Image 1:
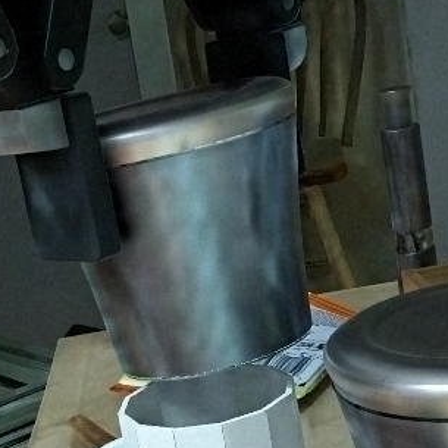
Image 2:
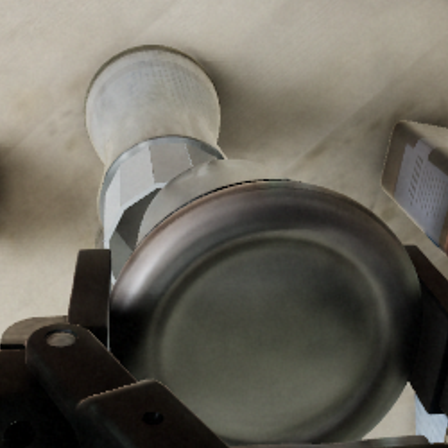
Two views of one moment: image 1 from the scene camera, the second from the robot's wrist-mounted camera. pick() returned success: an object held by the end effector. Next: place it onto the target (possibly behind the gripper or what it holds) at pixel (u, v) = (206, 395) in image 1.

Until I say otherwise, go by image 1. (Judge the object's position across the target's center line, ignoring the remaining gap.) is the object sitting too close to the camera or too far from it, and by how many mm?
too far from the camera, 12.1 mm

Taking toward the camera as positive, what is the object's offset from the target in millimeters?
-12.1 mm

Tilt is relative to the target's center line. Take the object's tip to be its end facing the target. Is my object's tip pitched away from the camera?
No.

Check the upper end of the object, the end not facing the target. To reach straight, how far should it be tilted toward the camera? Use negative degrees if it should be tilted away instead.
3°

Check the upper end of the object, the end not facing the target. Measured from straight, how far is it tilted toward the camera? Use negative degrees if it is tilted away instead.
-3°

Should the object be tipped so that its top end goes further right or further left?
right

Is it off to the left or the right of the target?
right
